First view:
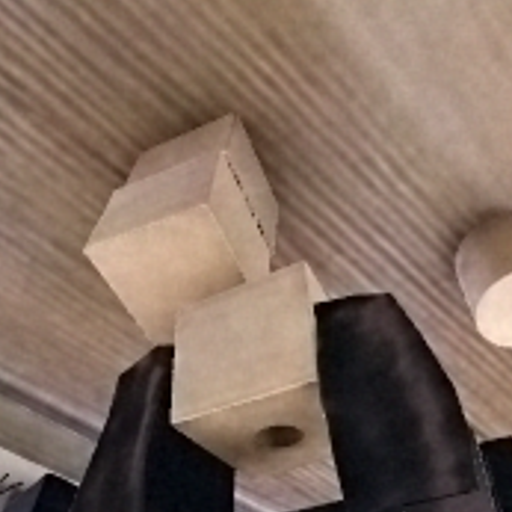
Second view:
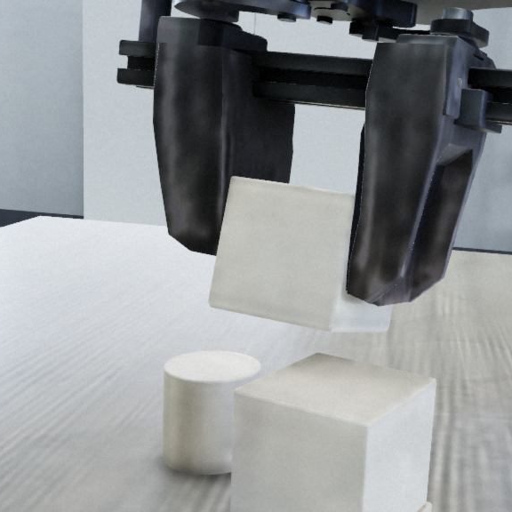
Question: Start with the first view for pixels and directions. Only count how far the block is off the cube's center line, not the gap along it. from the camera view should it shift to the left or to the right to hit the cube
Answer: to the left

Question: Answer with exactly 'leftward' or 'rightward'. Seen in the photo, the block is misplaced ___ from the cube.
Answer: rightward

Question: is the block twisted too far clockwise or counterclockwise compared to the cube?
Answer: counterclockwise

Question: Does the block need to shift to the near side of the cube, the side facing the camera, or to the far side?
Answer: near

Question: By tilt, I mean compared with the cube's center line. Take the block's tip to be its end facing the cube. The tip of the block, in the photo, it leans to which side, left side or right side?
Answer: left

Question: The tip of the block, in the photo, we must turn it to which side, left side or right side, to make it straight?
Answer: right

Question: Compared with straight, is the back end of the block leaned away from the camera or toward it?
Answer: Away from the camera

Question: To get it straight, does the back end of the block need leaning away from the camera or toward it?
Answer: Toward the camera
